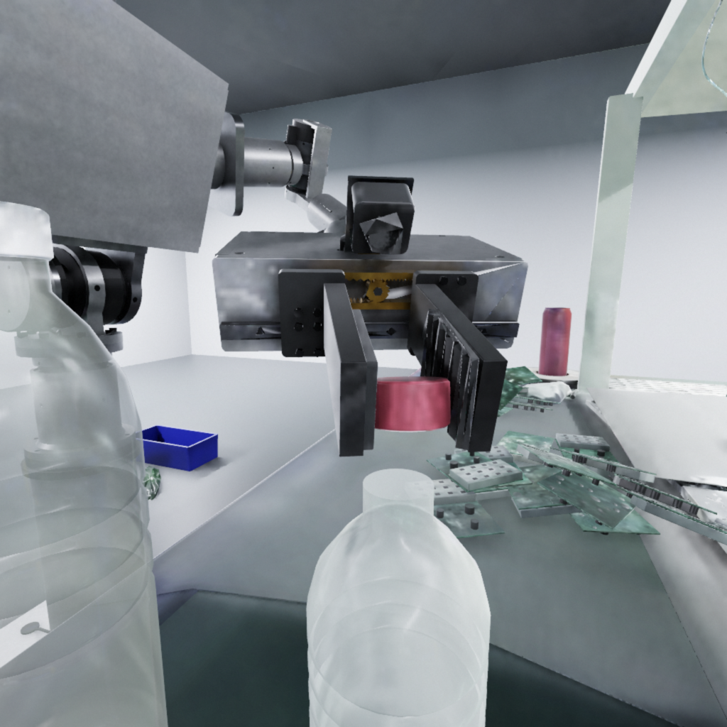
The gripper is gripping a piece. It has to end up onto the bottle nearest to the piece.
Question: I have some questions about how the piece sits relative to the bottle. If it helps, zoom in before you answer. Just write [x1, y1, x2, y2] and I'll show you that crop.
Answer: [300, 330, 480, 510]
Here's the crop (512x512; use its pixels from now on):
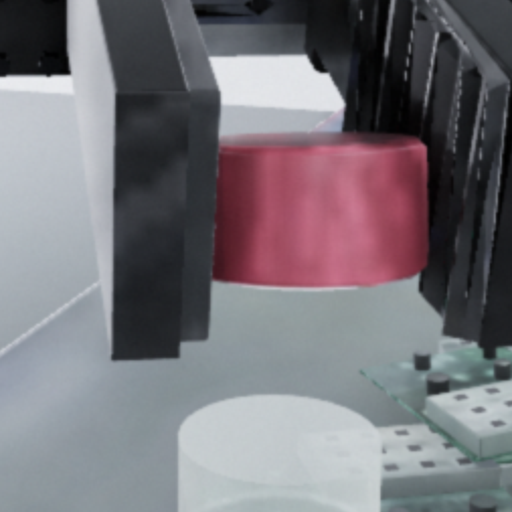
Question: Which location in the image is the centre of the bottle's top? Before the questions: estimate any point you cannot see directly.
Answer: x=279, y=435
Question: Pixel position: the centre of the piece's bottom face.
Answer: x=307, y=269
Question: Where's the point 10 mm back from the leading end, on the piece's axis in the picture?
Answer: x=306, y=175
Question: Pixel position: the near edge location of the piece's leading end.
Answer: x=307, y=292
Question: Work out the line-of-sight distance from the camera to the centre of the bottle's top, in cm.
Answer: 13.6 cm
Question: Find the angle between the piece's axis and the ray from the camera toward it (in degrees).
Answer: 80.2
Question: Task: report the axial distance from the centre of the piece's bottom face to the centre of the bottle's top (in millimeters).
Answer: 18.4
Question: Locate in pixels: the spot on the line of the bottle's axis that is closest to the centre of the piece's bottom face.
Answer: x=282, y=271
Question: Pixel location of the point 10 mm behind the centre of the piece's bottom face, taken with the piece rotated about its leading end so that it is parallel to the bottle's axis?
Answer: x=309, y=178
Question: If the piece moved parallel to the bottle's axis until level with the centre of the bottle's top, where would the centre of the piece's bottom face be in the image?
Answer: x=304, y=432
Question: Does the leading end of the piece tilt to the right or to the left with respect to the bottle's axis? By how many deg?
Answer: 1.9 degrees right
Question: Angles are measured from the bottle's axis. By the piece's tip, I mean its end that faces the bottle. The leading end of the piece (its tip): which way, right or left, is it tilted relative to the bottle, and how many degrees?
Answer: Right, 1.9°
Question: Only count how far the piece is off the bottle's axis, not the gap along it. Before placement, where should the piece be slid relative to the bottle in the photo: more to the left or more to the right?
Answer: It should be slid more to the left.
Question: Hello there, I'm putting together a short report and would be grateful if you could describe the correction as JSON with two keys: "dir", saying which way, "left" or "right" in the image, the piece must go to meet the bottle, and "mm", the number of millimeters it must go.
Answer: {"dir": "left", "mm": 2.7}
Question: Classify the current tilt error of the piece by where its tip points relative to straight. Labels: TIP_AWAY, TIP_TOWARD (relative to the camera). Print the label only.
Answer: TIP_TOWARD
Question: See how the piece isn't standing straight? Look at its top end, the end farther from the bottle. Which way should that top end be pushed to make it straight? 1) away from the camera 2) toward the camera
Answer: 2
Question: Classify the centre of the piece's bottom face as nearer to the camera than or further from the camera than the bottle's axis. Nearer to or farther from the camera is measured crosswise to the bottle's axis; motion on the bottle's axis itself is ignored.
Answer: Further
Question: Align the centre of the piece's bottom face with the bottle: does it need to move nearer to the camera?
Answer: Yes
